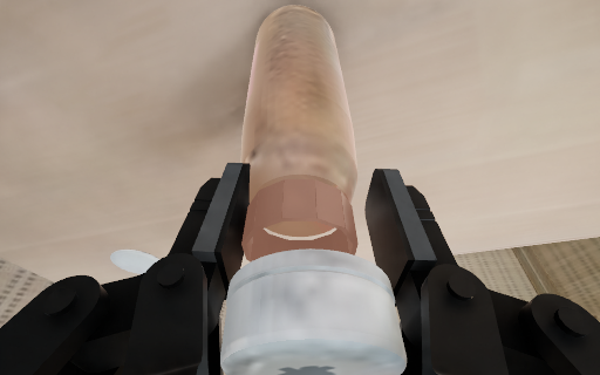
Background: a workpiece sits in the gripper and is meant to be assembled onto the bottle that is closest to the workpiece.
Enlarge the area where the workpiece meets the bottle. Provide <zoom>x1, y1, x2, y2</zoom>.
<zoom>200, 95, 480, 375</zoom>
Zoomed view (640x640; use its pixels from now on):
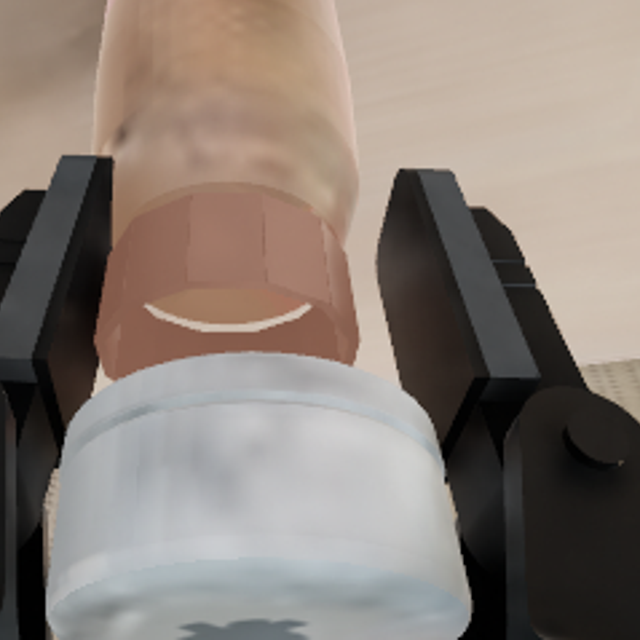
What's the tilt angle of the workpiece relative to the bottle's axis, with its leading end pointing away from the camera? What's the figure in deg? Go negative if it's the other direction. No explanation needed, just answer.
4
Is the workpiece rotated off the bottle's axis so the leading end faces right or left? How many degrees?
left, 1 degree
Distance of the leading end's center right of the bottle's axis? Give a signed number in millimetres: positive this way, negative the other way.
2.8
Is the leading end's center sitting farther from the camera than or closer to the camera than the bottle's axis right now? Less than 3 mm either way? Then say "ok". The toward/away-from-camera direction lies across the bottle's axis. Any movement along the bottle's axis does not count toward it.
closer
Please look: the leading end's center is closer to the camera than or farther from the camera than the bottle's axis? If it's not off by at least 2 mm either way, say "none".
closer
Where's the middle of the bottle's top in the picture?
[227, 359]
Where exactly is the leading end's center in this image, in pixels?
[249, 457]
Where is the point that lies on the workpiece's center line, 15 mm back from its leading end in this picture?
[252, 609]
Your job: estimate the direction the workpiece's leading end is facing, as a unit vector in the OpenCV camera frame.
[0.00, -0.67, 0.74]
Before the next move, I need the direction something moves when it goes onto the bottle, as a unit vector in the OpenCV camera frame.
[0.02, -0.73, 0.69]
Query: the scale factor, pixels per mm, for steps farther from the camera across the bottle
3.9
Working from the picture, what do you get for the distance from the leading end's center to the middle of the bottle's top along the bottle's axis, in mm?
14.6 mm
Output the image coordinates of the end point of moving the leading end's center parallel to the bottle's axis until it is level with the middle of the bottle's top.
[248, 344]
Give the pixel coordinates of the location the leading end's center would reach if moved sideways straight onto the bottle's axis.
[225, 470]
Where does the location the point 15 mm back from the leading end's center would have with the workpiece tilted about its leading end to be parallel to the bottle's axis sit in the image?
[250, 612]
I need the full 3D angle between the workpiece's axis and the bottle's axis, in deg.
4 degrees
